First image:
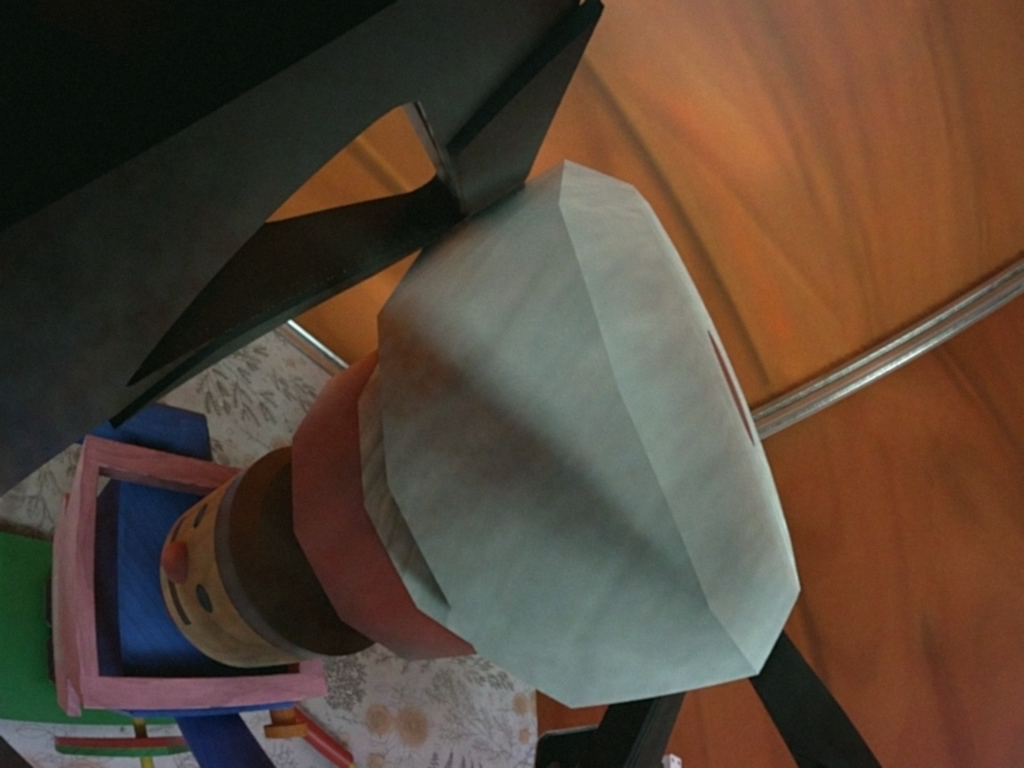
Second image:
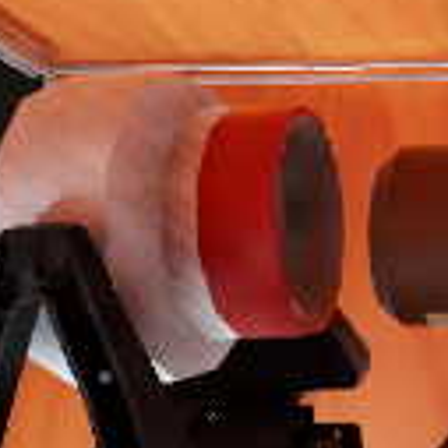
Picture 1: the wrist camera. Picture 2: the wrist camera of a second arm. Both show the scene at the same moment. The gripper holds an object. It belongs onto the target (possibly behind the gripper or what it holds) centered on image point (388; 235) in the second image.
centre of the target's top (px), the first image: x=340, y=541
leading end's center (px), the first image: x=415, y=508
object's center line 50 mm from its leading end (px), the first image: x=669, y=413
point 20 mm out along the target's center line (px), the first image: x=408, y=512
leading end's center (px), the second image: x=315, y=219
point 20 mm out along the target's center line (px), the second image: x=310, y=235
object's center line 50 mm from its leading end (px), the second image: x=115, y=229
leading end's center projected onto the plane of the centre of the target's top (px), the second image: x=385, y=219
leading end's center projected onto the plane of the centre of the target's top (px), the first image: x=356, y=534

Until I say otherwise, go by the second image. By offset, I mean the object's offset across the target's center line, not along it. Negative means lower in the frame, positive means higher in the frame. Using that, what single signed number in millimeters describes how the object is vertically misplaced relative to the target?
+4 mm

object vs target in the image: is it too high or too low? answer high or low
high

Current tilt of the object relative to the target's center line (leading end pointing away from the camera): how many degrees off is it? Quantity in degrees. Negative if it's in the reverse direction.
2

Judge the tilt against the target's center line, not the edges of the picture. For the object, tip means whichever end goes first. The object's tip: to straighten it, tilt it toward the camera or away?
Toward, by 2°.

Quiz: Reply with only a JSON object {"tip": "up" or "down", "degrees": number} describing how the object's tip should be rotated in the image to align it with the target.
{"tip": "down", "degrees": 2}

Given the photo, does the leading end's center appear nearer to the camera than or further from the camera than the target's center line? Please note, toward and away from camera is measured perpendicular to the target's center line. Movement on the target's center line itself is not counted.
nearer

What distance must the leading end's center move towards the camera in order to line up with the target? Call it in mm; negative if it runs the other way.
-3
